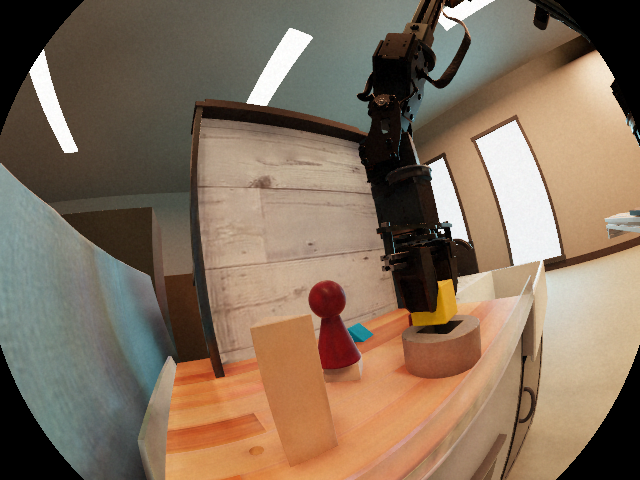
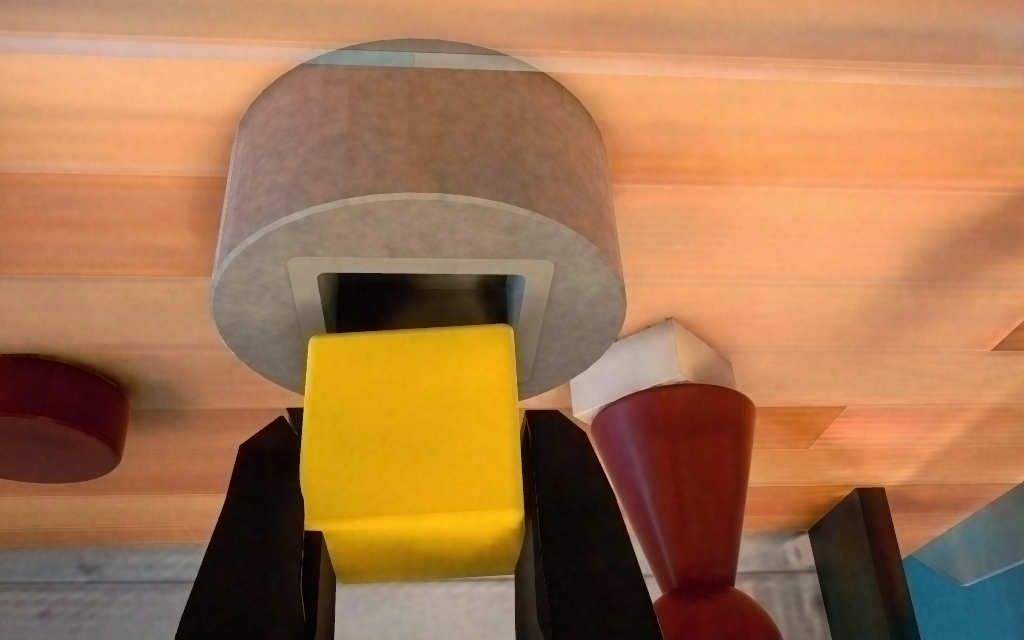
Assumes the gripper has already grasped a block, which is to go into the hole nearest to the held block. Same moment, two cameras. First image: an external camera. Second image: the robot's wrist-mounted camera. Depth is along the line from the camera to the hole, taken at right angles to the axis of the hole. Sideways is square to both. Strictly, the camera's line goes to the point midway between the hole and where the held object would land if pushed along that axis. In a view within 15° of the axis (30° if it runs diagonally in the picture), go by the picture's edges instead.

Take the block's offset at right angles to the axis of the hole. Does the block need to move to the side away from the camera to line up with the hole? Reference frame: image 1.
No
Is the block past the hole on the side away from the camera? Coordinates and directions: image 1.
Yes
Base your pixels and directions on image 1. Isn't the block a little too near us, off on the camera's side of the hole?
No
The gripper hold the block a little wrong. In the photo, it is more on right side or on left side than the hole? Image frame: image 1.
Left side
